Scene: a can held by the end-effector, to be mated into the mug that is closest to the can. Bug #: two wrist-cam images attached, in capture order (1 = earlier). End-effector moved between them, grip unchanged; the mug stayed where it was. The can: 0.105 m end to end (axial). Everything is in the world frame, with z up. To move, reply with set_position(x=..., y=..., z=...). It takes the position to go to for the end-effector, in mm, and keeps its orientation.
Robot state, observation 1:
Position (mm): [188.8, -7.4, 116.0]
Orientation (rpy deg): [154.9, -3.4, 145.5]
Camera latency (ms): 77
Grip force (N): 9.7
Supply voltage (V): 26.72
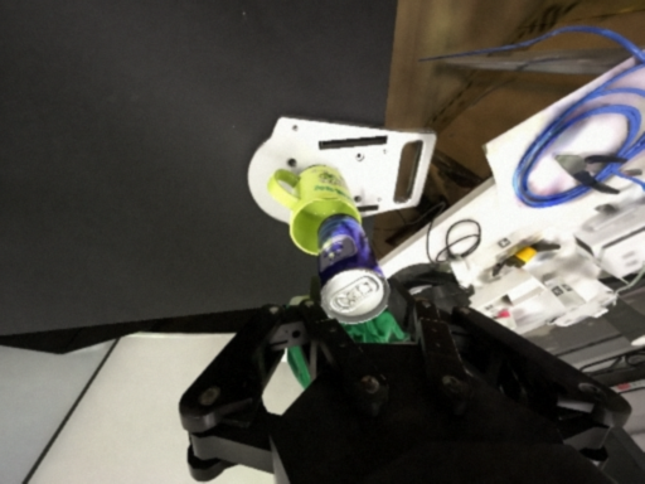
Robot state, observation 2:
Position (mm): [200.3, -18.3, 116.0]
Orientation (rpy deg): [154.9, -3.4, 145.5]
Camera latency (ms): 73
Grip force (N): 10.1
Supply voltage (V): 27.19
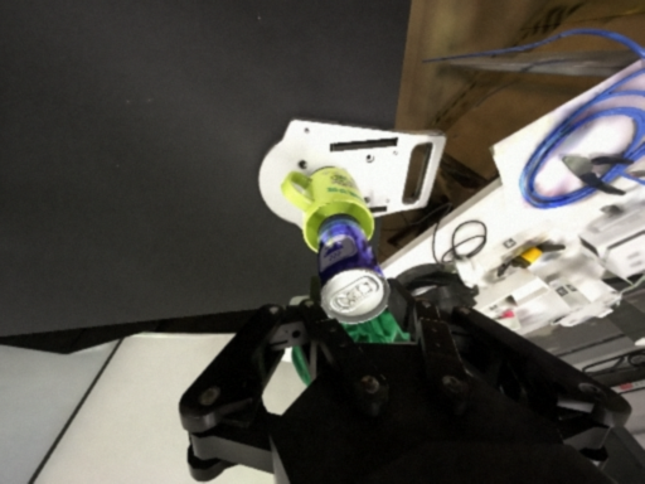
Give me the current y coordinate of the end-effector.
-18.3 mm
